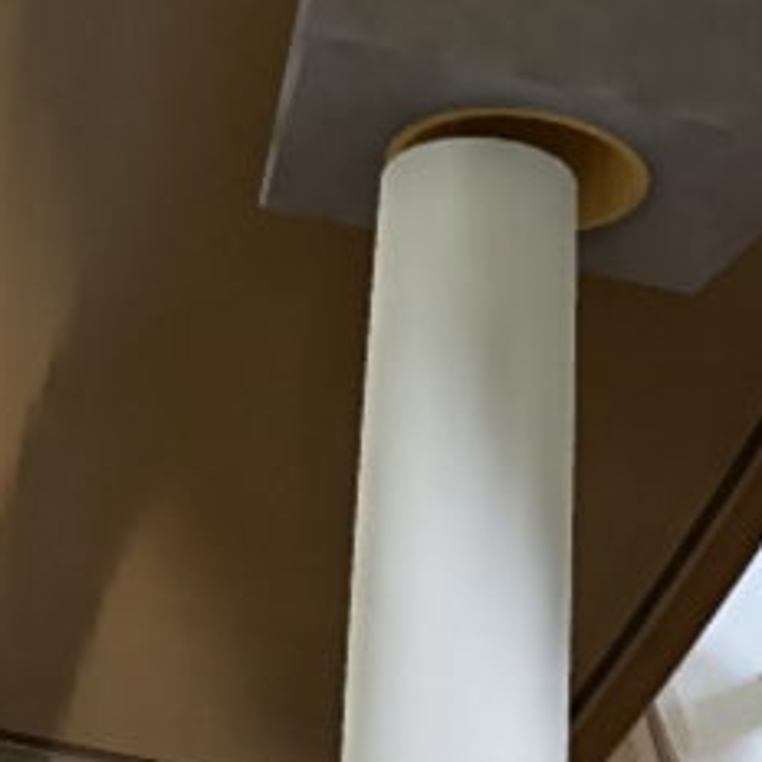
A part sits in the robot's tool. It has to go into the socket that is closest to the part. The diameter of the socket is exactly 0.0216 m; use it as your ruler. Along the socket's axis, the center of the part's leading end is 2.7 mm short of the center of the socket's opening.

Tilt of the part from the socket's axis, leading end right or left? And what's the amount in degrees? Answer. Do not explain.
Left, 3°
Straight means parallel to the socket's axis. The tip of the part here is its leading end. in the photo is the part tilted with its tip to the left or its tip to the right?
left
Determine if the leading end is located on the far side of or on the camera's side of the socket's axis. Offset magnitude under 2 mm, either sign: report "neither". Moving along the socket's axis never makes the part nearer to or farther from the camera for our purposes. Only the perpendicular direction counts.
Camera's side
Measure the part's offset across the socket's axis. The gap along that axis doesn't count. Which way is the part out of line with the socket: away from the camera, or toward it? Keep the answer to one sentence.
It is out of line toward the camera.
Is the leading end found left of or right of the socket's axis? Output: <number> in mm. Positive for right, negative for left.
-3.3
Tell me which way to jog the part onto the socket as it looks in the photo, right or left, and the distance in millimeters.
Right, 3.3 millimeters
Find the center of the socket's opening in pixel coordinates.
(516, 176)
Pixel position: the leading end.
(479, 185)
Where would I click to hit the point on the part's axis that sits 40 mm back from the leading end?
(459, 643)
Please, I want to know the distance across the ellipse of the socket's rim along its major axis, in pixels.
239 px
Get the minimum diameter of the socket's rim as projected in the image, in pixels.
111 px
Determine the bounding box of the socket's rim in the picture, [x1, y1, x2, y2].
[398, 114, 636, 228]
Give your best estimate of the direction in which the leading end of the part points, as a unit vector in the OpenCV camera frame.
[0.03, -0.93, 0.38]
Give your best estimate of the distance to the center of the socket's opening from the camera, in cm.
11.9 cm
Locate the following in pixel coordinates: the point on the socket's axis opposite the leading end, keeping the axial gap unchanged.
(514, 202)
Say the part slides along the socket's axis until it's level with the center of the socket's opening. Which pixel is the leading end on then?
(482, 159)
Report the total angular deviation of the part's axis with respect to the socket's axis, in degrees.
4°
